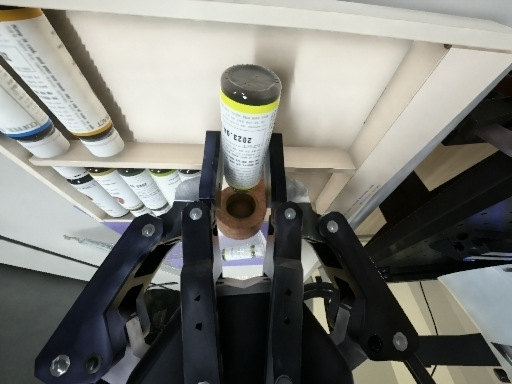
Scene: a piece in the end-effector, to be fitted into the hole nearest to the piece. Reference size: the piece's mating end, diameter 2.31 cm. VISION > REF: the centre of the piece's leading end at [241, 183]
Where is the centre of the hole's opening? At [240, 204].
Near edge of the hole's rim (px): [239, 218]
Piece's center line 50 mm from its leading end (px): [247, 122]
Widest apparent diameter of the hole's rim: 31 px
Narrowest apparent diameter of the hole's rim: 26 px
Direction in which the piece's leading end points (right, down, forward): [-0.12, 0.52, 0.84]
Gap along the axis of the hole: 34 mm
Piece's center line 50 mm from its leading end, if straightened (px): [246, 118]
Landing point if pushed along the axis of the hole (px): [240, 208]

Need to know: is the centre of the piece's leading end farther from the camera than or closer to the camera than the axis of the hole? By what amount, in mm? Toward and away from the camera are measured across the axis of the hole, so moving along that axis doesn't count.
Closer, 4 mm

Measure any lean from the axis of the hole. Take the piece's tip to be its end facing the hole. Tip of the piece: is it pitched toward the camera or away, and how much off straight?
Away, 4°

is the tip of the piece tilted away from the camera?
yes

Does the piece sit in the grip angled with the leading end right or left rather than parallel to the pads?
Left
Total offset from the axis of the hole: 4 mm
